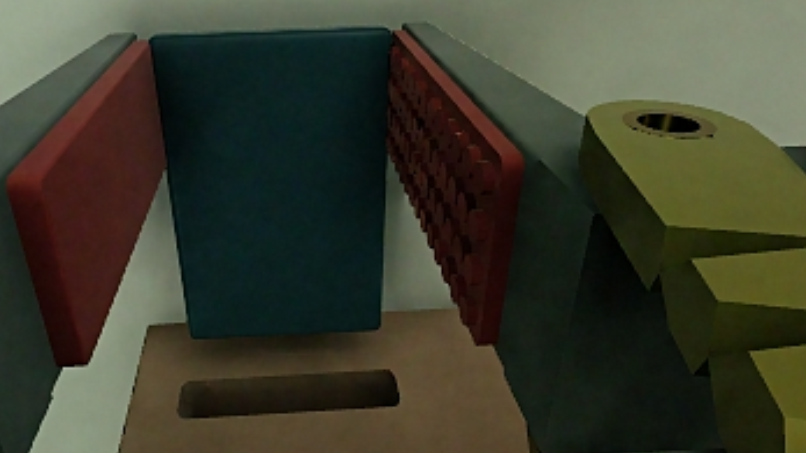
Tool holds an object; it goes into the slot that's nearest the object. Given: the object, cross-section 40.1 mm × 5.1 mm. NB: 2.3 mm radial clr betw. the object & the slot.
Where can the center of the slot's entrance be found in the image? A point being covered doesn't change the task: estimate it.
[288, 393]
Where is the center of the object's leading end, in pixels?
[285, 330]
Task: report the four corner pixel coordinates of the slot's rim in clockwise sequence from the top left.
[181, 381], [393, 369], [402, 406], [175, 419]
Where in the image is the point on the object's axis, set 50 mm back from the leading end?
[273, 101]
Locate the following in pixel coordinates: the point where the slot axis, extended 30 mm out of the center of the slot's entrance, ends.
[282, 279]
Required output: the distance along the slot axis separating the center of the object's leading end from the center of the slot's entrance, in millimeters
7.6 mm
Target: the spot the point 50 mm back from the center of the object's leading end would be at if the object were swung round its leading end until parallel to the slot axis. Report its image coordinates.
[273, 111]
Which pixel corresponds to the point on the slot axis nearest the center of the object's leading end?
[287, 367]
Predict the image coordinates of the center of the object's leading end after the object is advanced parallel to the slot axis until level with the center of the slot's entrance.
[287, 356]
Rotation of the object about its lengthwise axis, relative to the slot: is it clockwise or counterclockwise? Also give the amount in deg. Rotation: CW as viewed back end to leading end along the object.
0°
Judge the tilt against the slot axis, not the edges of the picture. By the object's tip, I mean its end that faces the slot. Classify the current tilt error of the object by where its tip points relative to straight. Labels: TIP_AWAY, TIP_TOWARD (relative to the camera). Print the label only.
TIP_TOWARD
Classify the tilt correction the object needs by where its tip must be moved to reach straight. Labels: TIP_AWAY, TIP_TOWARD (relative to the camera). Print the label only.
TIP_AWAY
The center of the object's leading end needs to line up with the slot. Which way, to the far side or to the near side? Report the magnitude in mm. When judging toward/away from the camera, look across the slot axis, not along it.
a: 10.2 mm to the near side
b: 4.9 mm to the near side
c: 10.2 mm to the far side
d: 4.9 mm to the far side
a
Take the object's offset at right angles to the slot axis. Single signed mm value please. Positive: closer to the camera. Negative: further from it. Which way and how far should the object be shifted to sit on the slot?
10.2
